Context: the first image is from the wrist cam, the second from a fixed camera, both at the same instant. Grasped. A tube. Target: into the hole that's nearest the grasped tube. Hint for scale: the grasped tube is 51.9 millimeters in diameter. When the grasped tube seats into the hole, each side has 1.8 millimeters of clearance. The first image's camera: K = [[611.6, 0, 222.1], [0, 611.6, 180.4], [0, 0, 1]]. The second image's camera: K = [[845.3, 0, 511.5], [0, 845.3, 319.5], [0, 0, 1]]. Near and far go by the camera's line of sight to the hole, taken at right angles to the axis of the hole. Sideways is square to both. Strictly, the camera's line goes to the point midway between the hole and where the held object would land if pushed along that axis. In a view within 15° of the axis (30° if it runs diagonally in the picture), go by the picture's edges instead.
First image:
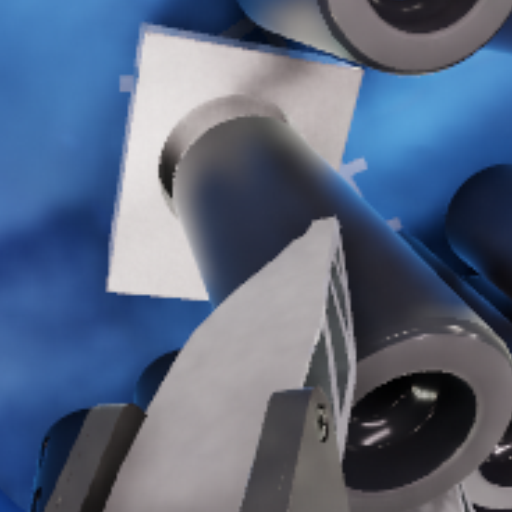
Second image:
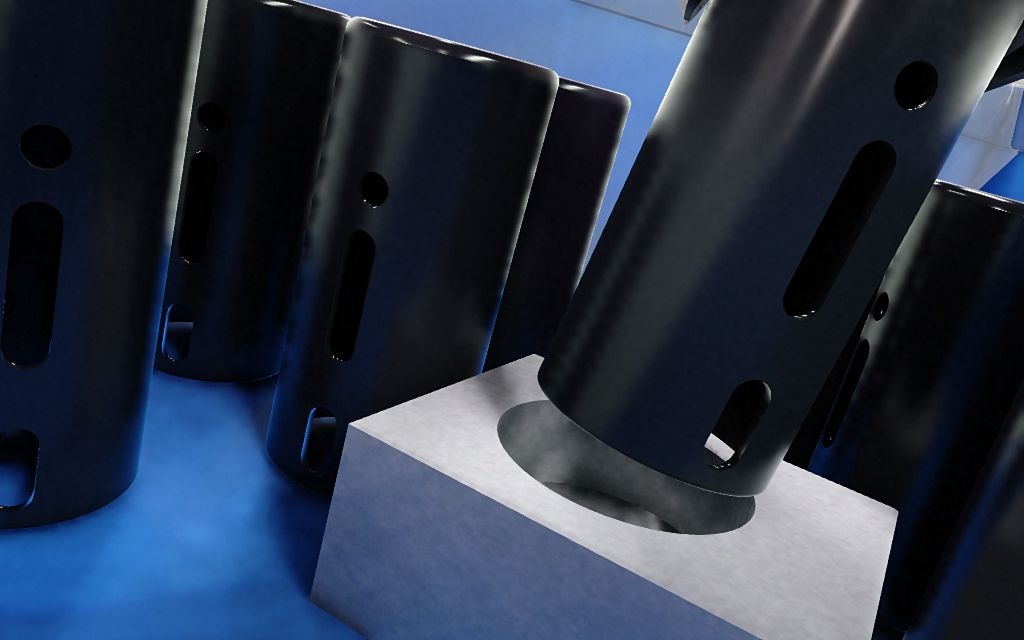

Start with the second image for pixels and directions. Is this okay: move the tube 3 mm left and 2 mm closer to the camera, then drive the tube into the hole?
No. Tilt the tube's rear end 7.7 deg left and 4.6 deg closer to the camera, pivoting on its leading end. Then make that move, and push it straight in.
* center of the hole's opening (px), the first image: [235, 170]
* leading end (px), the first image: [244, 184]
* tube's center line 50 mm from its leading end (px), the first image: [294, 261]
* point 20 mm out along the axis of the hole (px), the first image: [246, 189]
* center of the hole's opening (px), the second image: [625, 458]
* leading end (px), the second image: [649, 427]
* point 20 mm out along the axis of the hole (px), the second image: [653, 372]
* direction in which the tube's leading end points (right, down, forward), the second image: [-0.40, 0.89, 0.22]
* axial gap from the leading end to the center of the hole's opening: 8 mm
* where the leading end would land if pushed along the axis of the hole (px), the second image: [638, 459]
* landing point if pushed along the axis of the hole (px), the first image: [240, 177]
